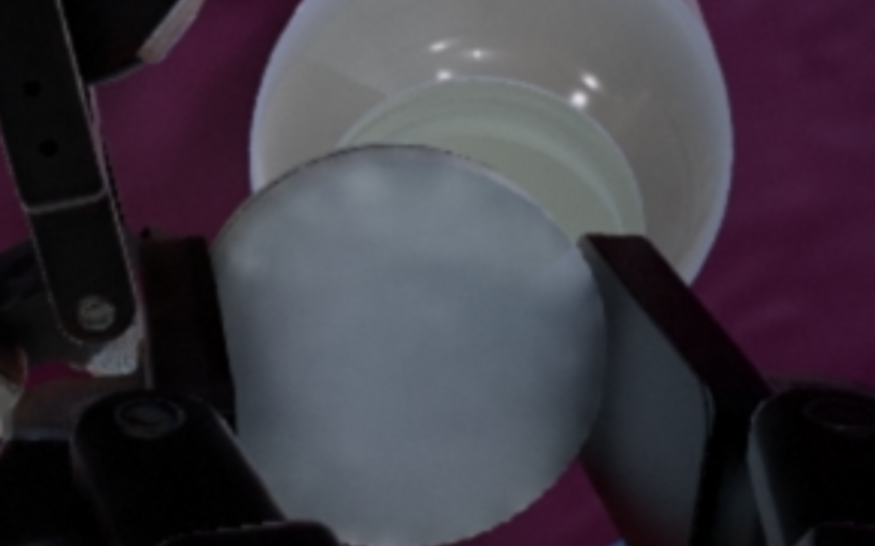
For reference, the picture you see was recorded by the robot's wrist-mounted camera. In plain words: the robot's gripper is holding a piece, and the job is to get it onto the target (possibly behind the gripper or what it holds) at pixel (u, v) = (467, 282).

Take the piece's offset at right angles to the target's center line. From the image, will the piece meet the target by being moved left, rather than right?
No
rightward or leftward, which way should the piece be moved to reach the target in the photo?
rightward
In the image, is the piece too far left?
Yes
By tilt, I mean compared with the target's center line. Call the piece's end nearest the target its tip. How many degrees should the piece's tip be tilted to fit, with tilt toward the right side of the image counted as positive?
11°
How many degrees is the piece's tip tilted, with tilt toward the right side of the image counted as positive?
-11°
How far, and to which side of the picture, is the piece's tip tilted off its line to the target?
11° to the left
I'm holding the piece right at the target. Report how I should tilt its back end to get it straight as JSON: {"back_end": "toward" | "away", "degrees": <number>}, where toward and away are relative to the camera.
{"back_end": "away", "degrees": 7}
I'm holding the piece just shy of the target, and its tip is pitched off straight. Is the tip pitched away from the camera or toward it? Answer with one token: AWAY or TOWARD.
AWAY
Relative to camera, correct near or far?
Far
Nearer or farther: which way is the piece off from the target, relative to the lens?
Nearer
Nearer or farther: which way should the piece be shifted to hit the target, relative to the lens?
Farther
